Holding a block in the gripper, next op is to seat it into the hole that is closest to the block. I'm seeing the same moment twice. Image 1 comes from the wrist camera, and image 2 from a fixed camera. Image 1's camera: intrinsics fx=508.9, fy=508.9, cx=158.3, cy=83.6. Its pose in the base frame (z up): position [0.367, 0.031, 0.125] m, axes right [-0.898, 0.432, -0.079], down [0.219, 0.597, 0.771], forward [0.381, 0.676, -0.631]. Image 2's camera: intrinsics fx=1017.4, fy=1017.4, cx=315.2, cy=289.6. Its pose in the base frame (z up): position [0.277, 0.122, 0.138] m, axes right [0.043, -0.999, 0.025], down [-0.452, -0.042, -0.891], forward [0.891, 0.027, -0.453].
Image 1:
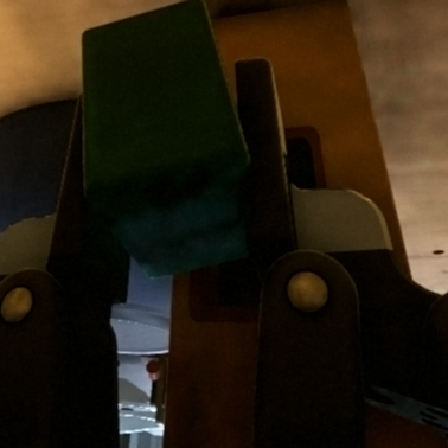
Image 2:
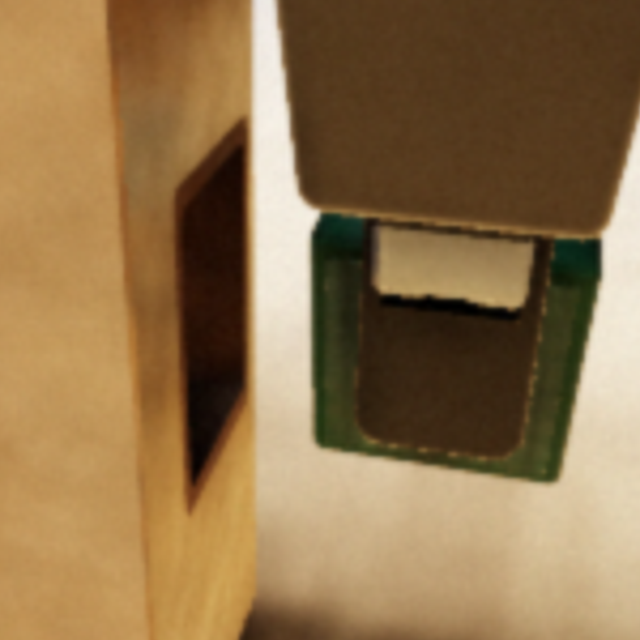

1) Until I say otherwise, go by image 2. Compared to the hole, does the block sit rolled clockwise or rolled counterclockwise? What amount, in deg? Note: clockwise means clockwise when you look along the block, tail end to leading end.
11.7° counterclockwise
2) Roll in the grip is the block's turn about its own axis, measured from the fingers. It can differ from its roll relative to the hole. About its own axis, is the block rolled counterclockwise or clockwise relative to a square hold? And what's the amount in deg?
9.8° counterclockwise
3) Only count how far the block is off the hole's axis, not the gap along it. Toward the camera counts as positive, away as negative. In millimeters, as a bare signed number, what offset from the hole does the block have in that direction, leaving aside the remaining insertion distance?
-12
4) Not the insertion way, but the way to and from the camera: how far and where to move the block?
12 mm closer to the camera
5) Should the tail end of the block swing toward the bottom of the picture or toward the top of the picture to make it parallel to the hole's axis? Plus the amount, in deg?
0.8° up
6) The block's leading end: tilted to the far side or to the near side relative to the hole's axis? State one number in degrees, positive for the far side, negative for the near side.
0.6
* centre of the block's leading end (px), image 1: (194, 184)
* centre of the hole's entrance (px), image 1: (258, 214)
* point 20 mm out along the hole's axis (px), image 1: (244, 171)
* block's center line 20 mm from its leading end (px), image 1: (172, 133)
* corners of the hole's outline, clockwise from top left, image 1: (203, 146), (309, 136), (331, 305), (198, 305)
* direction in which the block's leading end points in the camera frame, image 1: [0.27, 0.63, 0.73]
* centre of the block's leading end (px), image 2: (328, 295)
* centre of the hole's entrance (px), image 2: (217, 312)
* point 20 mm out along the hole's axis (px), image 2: (362, 330)
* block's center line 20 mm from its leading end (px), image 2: (466, 314)
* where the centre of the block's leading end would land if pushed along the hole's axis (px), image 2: (241, 285)
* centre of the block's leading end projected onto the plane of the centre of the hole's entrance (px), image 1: (206, 209)
